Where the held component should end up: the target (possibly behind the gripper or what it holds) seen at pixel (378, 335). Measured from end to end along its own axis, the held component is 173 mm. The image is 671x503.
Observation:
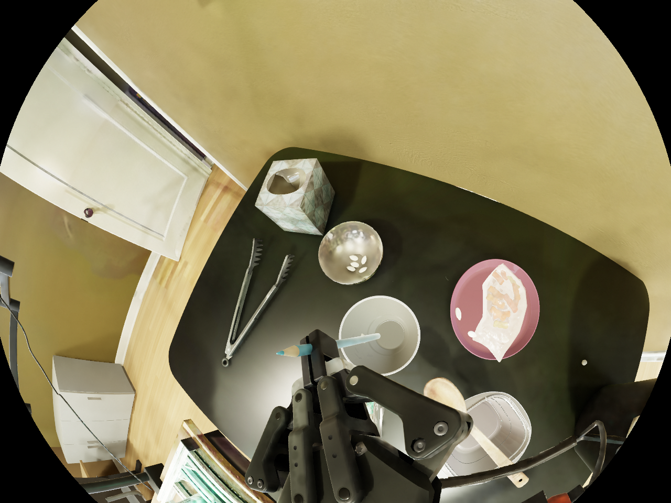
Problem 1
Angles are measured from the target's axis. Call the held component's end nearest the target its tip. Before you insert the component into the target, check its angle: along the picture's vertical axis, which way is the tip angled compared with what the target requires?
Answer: Up
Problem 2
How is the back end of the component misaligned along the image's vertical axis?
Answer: Tilted down
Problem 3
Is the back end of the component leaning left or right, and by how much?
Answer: Left, 10°
